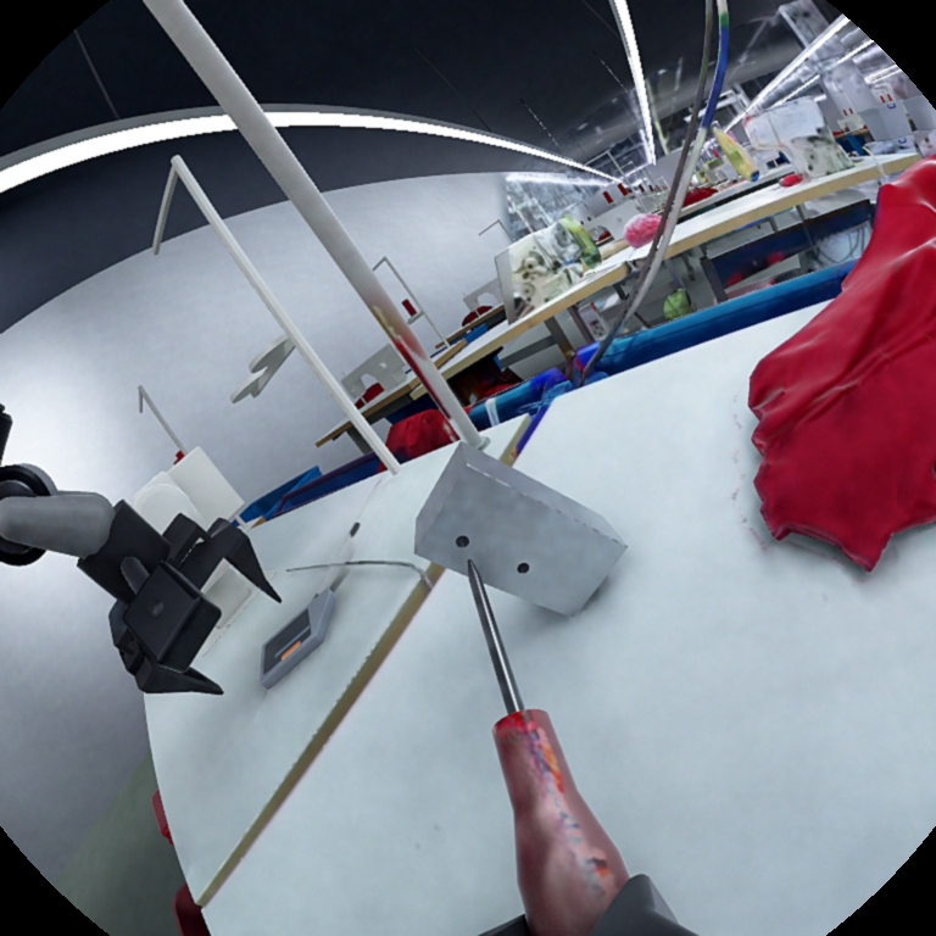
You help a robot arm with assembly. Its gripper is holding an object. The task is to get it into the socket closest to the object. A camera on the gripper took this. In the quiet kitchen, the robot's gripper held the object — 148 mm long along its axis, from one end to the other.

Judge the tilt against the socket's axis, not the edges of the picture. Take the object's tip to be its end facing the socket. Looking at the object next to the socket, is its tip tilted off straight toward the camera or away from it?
Its tip is tilted off toward the camera.
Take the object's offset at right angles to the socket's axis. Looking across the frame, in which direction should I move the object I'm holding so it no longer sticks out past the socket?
To the left.
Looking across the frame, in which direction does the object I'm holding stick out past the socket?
To the right.
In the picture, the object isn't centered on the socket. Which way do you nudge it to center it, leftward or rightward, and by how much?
Leftward, 1.6 mm
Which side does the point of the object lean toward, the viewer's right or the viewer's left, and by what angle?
The viewer's left, 4°
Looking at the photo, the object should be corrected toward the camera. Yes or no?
Yes
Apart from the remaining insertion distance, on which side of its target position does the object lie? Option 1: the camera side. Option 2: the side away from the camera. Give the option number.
2
